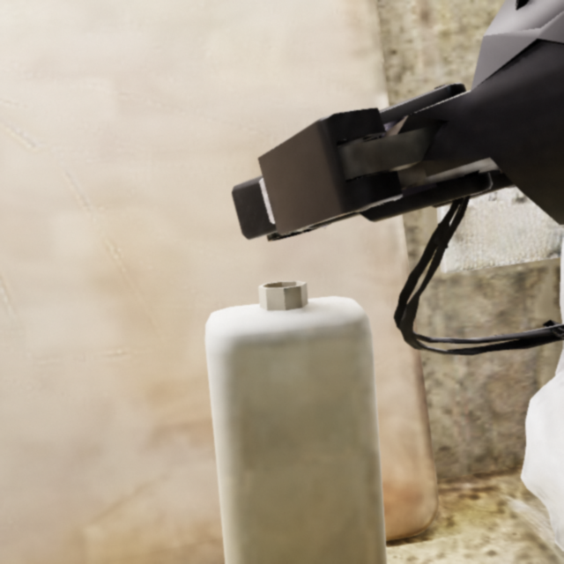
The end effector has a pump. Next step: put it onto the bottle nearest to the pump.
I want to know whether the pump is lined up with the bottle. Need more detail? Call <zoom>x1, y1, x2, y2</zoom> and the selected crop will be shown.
<zoom>230, 200, 360, 330</zoom>
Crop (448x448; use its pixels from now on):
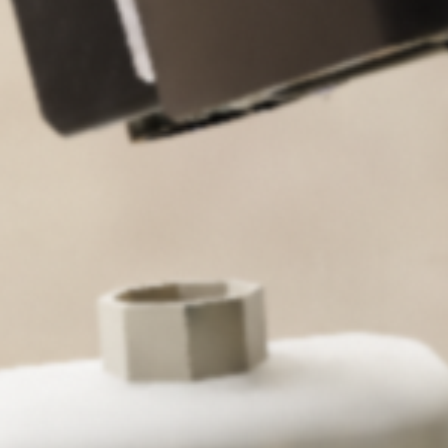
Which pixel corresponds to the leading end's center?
(227, 120)
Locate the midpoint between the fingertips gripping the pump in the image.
(144, 36)
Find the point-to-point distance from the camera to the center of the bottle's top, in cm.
34.9 cm
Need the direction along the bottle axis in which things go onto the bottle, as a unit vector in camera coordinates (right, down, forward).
[0.07, 0.99, 0.14]
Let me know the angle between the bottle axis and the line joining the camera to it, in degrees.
81.6°
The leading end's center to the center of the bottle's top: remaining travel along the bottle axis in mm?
20 mm
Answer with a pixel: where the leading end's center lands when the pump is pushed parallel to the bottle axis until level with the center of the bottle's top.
(240, 295)
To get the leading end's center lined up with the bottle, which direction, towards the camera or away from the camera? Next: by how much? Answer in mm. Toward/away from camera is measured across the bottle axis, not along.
Hard to tell from this view: somewhere between 1 mm towards and 10 mm away. I'd look again from closer, or from another side.
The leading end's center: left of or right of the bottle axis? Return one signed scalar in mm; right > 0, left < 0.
7
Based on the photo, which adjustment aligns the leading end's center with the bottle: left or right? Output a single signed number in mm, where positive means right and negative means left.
-7
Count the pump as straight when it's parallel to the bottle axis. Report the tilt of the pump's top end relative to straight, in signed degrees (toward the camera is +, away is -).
-10.9°
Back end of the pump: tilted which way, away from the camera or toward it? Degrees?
Away from the camera, 10.9°
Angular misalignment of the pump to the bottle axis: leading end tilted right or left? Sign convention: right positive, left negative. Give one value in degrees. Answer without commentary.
11.5
